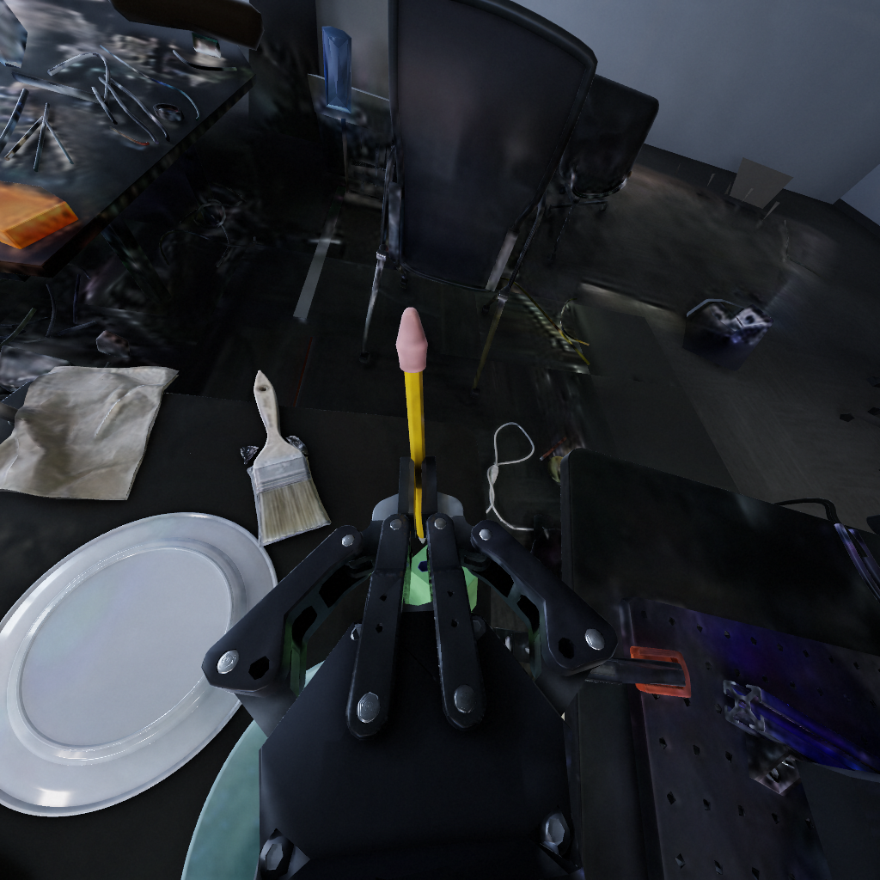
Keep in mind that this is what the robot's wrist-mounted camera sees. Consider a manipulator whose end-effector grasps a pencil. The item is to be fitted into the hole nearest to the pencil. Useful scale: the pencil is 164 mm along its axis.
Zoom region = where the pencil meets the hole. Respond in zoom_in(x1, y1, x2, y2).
zoom_in(370, 510, 470, 610)
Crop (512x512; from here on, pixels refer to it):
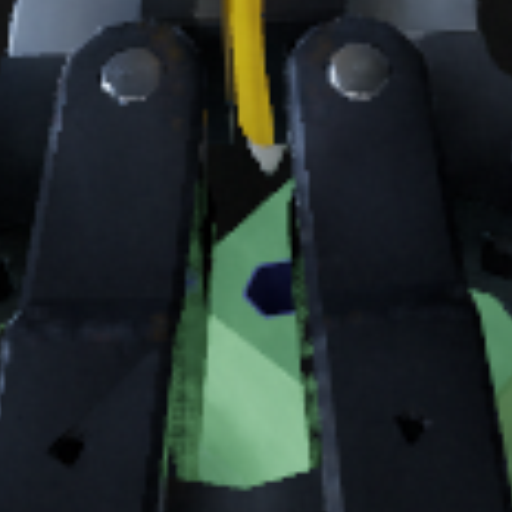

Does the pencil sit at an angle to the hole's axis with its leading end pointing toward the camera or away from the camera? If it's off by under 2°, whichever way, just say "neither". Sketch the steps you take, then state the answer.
If it were straight, the pencil would be seen about 42° from end-on
It's seen about 30° from end-on
Its tail end leans 42 - 30 = 12° toward the camera, so its leading end points away from the camera
=> Away

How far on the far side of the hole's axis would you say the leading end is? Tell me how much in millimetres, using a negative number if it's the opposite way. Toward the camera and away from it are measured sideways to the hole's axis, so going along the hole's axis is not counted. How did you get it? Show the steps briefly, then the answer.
Leading end at (270, 176), hole at (278, 288)
Gap along the axis ≈ 23.6 mm
Pushed straight in, it lands at (278, 287)
Its miss has a component of 0.3 px away from the camera
Scale that way ≈ 5.66 px/mm
Offset = 0.3 / 5.66 = 0.1 mm
=> 0.1

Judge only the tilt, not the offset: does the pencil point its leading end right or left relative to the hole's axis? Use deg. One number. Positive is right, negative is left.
-1
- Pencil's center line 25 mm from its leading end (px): (264, 77)
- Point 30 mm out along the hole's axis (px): (267, 144)
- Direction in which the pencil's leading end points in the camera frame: [-0.01, 0.75, 0.66]
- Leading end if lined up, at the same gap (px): (270, 177)
